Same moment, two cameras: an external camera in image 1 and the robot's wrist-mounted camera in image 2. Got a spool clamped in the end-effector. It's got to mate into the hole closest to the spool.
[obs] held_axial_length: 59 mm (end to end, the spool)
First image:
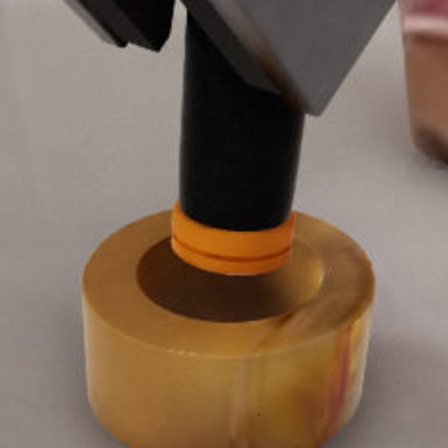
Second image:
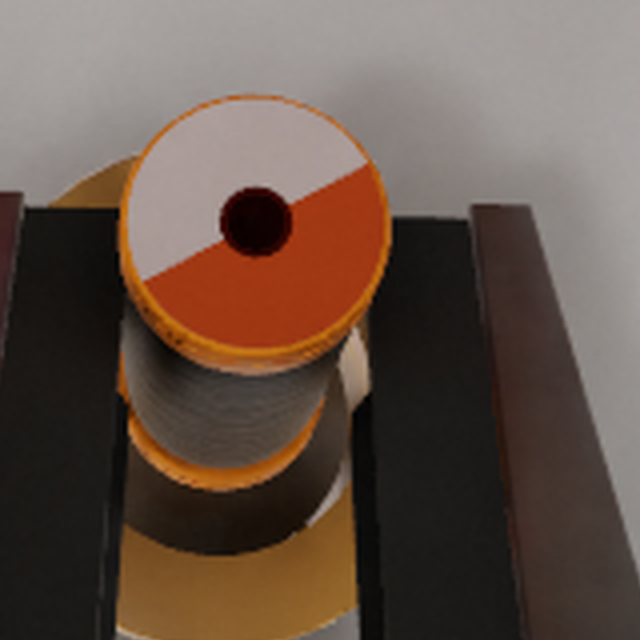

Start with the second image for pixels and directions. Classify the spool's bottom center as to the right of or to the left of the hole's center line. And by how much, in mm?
0.3 mm right

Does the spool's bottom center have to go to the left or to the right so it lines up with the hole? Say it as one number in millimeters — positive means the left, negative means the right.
0.3

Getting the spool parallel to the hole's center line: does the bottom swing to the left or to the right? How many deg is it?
1° left
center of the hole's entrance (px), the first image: (229, 270)
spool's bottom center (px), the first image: (231, 249)
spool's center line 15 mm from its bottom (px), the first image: (240, 150)
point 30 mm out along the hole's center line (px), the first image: (234, 73)
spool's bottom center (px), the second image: (220, 389)
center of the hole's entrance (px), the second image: (214, 393)
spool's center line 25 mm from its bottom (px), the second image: (233, 329)
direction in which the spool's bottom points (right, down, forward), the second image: [-0.05, 0.21, 0.98]
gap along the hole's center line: 3.8 mm
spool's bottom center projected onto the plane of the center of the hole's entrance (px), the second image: (217, 393)
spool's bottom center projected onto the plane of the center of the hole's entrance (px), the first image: (230, 271)
